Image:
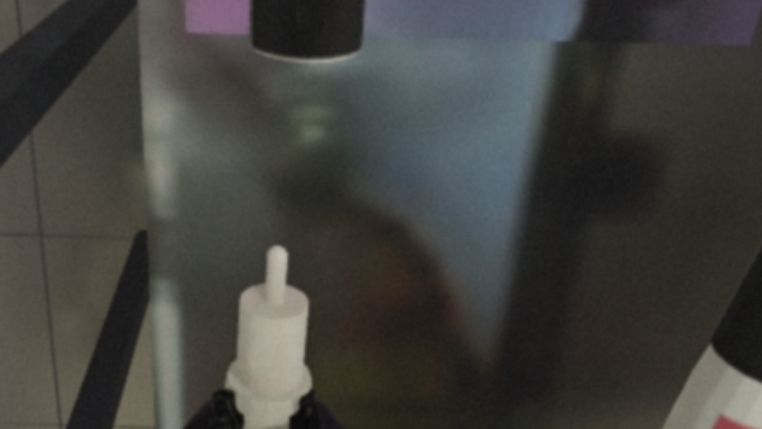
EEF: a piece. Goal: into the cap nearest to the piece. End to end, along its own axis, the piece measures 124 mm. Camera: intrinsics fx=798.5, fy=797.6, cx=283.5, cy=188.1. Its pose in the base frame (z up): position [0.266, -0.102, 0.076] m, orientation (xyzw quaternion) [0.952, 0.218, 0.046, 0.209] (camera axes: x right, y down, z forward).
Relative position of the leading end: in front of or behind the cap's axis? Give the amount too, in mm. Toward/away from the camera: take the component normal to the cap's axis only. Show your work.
Leading end at (278, 246), cap at (305, 47)
Gap along the axis ≈ 21.9 mm
Pushed straight in, it lands at (284, 41)
Its miss has a component of 5.1 px away from the viewer
Scale that way ≈ 2.8 px/mm
Offset = 5.1 / 2.8 = 1.8 mm
So: behind, 1.8 mm
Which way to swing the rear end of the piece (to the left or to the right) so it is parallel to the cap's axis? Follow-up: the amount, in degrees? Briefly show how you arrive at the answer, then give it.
Leading end at (278, 246)
20 mm back along its center line: (267, 401)
If it were straight, that would be at (273, 397)
The difference has a component of 5.5 px to the left
At about 8.67 px/mm, that's 5.5 / 8.67 = 0.6 mm
Its rear end leans asin(0.6 / 20) = 2° that way, so its leading end points to the right
So: right, 2 degrees
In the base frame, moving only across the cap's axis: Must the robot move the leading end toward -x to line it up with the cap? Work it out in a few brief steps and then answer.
Move to the right ≈ 2.0 mm, along [0.91, 0.41, 0.02]
Move away from the viewer ≈ -1.8 mm, along [0.01, 0.01, -1.00]
x: 2.0 × 0.91 + -1.8 × 0.01 = 1.8 mm
So: no
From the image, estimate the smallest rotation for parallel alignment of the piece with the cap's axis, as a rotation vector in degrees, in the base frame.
[2, 1, 2]
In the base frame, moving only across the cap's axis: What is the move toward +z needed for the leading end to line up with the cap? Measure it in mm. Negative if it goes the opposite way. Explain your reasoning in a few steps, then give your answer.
Move to the right ≈ 2.0 mm, along [0.91, 0.41, 0.02]
Move away from the viewer ≈ -1.8 mm, along [0.01, 0.01, -1.00]
z: 2.0 × 0.02 + -1.8 × -1.0 = 1.8 mm
So: 1.8
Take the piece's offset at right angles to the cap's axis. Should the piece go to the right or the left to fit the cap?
It should go to the right.
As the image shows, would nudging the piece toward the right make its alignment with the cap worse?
No
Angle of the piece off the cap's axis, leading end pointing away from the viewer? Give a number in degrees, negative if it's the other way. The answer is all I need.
2
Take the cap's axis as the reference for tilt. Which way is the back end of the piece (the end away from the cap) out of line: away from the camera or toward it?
Toward it
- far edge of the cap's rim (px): (305, 35)
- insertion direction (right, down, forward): [0.03, -0.91, -0.42]
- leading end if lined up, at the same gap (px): (296, 256)
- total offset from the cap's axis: 2.7 mm
